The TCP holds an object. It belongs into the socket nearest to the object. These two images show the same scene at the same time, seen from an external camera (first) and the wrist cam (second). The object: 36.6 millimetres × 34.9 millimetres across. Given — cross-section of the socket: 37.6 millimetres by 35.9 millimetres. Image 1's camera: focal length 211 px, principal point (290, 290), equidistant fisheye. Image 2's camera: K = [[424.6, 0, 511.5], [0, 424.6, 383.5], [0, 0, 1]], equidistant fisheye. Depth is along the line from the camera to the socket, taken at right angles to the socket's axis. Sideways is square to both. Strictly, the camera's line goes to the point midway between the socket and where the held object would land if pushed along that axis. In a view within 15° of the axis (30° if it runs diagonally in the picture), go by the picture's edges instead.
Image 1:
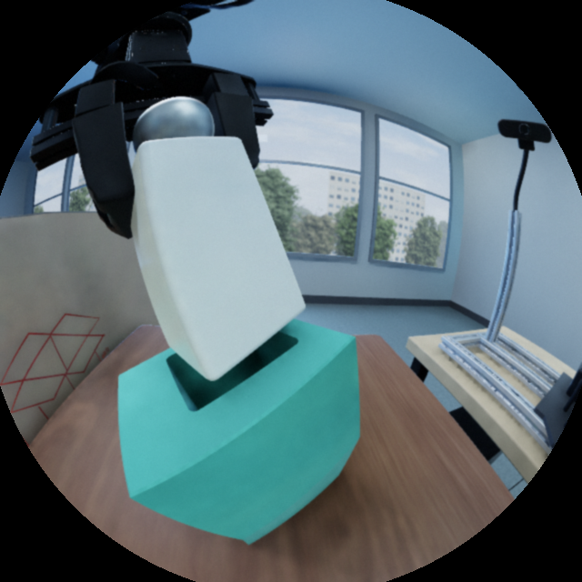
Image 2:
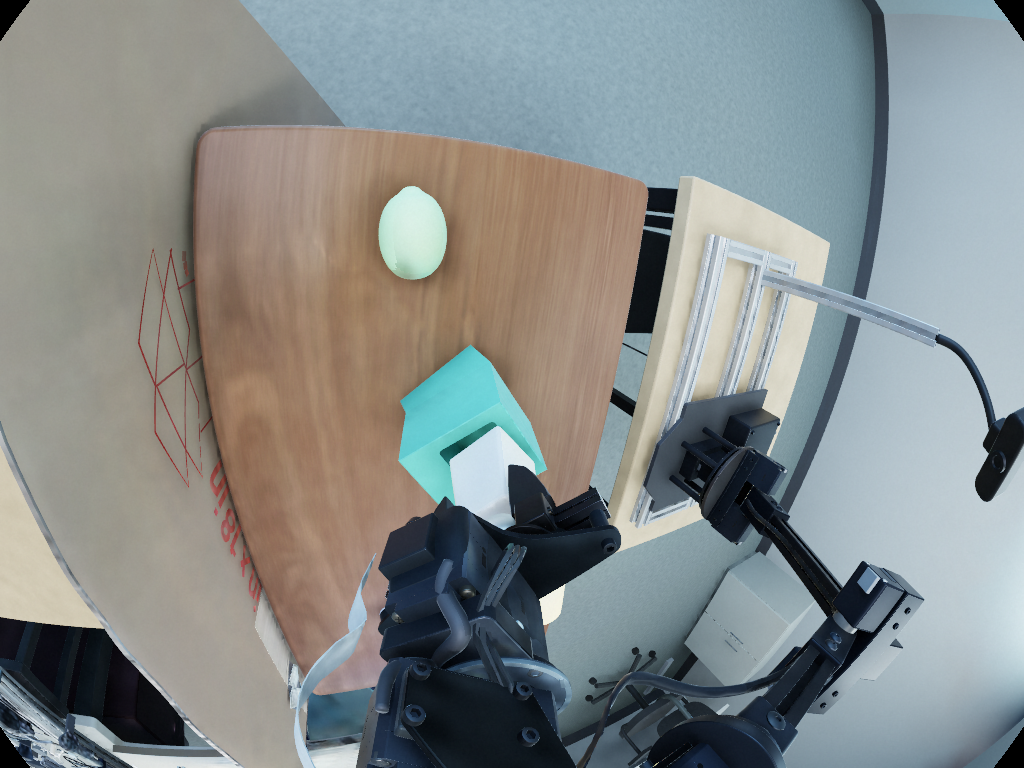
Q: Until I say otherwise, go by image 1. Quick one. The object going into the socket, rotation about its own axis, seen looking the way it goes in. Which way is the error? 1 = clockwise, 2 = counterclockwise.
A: 2
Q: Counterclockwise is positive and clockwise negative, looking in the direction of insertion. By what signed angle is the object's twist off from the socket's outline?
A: +8°
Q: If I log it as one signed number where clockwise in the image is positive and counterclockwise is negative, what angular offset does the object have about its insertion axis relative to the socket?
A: -8°
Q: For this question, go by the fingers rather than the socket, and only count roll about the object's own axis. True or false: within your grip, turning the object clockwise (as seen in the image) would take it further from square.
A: False
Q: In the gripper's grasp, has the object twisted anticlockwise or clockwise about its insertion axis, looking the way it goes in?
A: Anticlockwise
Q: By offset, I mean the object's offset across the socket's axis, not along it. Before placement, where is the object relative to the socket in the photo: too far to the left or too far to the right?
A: It's too far to the right.
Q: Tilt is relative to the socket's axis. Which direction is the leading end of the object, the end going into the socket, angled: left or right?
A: right
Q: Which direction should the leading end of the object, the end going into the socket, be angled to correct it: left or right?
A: left
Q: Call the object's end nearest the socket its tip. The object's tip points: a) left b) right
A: b
